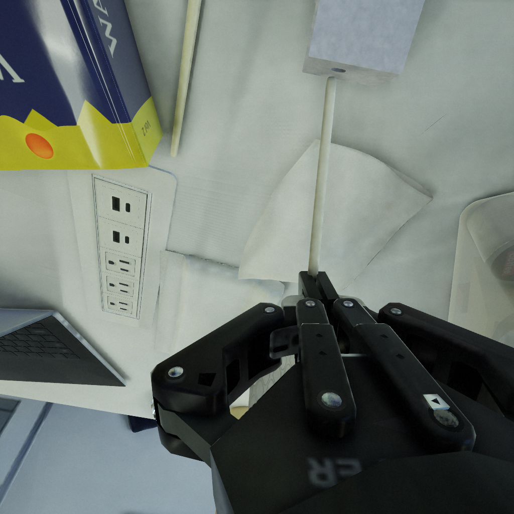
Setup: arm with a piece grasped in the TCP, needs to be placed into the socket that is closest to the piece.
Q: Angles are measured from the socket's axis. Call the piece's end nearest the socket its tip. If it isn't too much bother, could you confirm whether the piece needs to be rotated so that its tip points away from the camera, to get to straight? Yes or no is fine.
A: Yes

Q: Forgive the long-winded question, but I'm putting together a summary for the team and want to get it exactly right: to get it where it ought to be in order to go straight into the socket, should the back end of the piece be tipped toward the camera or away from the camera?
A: Toward

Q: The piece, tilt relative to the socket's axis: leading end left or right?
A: left

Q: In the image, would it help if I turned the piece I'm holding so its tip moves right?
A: Yes

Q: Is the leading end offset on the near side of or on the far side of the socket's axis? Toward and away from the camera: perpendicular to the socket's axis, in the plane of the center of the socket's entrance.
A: far side

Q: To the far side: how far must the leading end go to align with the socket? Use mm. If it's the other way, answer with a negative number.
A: -5

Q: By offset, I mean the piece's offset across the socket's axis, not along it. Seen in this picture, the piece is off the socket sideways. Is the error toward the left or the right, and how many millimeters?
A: Toward the left, 2 mm

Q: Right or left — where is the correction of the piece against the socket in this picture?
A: Right
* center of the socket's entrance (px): (338, 70)
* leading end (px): (331, 76)
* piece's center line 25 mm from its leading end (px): (325, 140)
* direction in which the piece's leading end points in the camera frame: [0.00, -0.90, -0.43]
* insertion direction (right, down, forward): [0.18, -0.91, -0.37]
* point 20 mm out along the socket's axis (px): (325, 123)
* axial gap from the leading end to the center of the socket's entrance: 2 mm
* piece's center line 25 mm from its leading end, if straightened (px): (316, 139)
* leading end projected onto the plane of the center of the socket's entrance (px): (332, 72)
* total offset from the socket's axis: 5 mm
